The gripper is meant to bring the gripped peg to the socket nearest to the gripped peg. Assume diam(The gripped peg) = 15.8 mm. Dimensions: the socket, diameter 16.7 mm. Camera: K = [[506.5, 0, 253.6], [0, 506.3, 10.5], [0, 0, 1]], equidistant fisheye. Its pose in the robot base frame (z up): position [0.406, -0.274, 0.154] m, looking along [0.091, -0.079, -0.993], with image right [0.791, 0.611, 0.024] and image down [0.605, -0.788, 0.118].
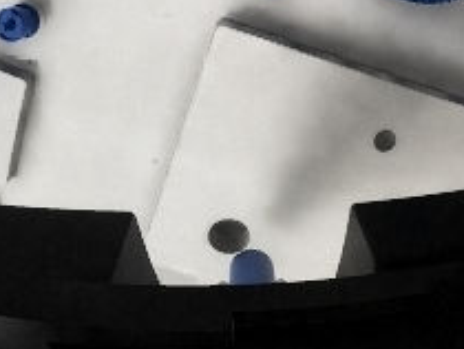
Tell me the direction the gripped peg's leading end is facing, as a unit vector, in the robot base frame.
[0.15, -0.18, -0.97]
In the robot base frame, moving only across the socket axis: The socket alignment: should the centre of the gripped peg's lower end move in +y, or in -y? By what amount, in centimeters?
-y, 0.52 cm
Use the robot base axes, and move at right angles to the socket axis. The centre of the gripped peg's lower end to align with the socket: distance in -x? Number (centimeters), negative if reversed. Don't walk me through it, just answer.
0.69
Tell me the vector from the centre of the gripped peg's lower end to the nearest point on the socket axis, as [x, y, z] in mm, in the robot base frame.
[-6.9, -5.2, 0.0]
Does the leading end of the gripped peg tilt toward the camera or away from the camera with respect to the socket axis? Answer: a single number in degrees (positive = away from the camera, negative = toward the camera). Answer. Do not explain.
13.5
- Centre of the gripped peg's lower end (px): (251, 268)
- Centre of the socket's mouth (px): (229, 236)
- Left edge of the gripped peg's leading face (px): (229, 268)
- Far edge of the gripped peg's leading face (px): (251, 287)
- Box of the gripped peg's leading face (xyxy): [229, 248, 273, 287]
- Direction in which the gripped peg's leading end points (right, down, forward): [-0.02, 0.12, 0.99]
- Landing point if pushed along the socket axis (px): (250, 237)
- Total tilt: 13.5 degrees
